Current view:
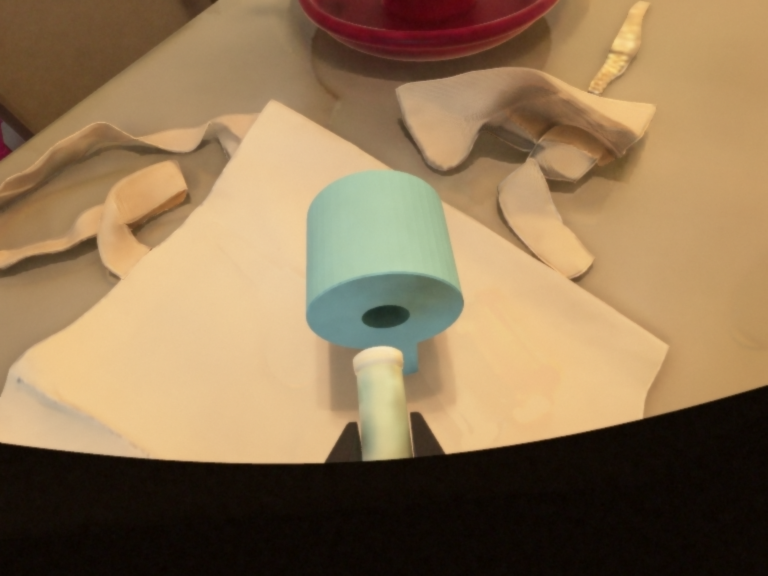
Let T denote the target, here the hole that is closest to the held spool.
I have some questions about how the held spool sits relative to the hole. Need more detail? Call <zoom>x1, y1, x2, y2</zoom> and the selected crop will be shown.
<zoom>240, 250, 510, 520</zoom>
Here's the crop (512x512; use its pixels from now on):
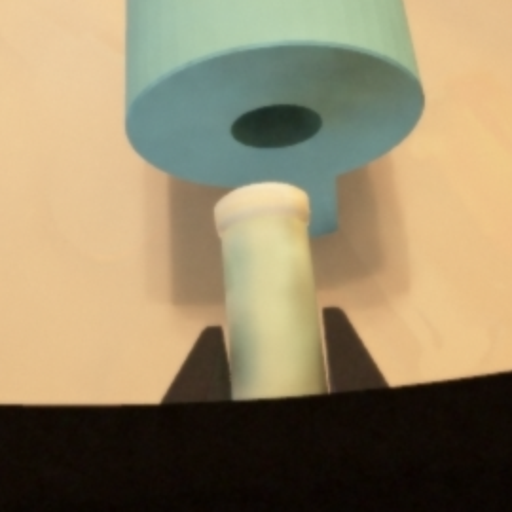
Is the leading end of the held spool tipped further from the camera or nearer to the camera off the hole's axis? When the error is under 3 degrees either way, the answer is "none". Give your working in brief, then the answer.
Leading end at (260, 200)
30 mm back along its center line: (276, 361)
If it were straight, that would be at (275, 362)
The difference has a component of 0.4 px nearer to the camera
At about 1.28 px/mm, that's 0.4 / 1.28 = 0.3 mm
Its rear end leans asin(0.3 / 30) = 1° that way, so its leading end points further from the camera
=> none
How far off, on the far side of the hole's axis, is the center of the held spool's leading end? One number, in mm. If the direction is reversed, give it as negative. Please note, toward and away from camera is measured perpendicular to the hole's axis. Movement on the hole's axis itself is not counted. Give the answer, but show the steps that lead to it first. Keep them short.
Leading end at (260, 200), hole at (276, 127)
Gap along the axis ≈ 16.6 mm
Pushed straight in, it lands at (254, 124)
Its miss has a component of 4.9 px nearer to the camera
Scale that way ≈ 2.3 px/mm
Offset = 4.9 / 2.3 = 2.1 mm
=> -2.1
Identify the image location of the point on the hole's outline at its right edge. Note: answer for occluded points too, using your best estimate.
(322, 122)
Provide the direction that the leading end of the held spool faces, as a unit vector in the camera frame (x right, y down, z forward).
[-0.10, -0.84, 0.54]
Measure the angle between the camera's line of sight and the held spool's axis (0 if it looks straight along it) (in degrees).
67
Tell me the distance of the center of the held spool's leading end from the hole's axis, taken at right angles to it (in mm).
5.0
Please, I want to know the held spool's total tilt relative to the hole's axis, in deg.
1
